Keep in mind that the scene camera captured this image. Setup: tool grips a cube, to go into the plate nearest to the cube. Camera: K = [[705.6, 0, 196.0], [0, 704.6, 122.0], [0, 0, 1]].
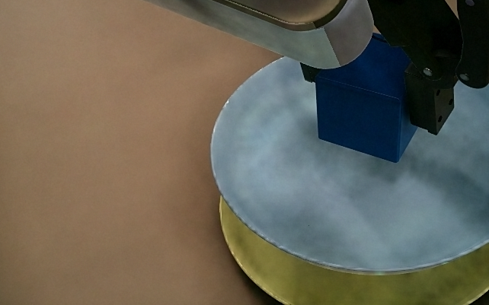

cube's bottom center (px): (373, 124)
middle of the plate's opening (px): (366, 136)
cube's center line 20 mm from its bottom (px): (373, 99)
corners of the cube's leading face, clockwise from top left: (352, 88), (429, 109), (397, 165), (317, 139)
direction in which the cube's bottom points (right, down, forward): [0.16, 0.72, 0.68]
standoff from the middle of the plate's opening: 1 mm
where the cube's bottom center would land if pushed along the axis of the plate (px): (373, 126)
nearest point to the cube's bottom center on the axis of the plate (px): (366, 134)

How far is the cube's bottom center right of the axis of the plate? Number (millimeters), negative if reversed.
4

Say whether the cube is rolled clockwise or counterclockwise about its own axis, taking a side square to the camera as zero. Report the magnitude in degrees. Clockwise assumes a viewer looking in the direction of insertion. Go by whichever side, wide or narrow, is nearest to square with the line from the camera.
22° clockwise

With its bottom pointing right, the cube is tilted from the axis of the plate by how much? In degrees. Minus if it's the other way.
0

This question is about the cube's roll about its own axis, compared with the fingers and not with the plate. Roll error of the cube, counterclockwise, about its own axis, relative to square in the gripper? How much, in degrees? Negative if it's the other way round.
8

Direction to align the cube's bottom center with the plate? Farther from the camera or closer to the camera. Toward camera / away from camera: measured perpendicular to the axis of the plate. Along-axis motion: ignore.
closer
